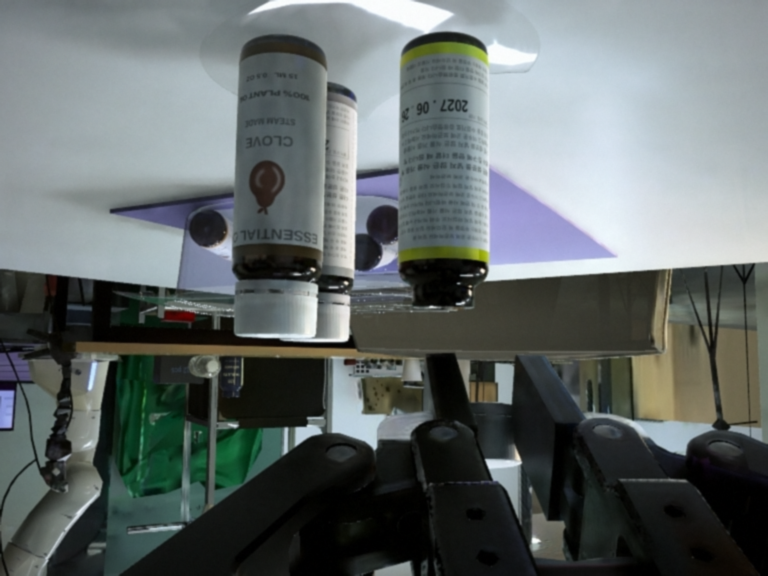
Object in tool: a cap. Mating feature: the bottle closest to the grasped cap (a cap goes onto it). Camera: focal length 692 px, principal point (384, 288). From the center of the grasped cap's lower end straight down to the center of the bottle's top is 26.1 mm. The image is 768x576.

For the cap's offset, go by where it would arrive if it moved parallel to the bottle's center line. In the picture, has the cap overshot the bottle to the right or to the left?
It has overshot to the right.
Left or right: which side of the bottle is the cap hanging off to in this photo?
right
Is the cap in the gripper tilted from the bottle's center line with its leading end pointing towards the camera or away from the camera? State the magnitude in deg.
Away, 14 degrees
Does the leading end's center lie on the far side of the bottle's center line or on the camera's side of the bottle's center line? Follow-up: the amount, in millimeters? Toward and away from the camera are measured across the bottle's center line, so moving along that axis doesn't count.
Can't tell exactly from this view: probably between 3.0 mm to the camera's side and 10.0 mm to the far side. I'd look again from closer, or from another side.
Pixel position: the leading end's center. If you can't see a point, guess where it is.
(477, 409)
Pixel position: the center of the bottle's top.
(443, 307)
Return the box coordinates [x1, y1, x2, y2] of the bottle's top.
[412, 304, 474, 309]
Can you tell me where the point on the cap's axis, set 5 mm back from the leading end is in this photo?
(478, 429)
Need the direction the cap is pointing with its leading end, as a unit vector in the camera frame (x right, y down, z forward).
[0.00, -0.94, 0.35]
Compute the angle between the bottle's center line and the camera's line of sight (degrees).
85 degrees
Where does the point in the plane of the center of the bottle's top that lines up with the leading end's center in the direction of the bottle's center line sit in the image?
(477, 308)
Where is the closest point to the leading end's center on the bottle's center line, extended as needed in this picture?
(442, 409)
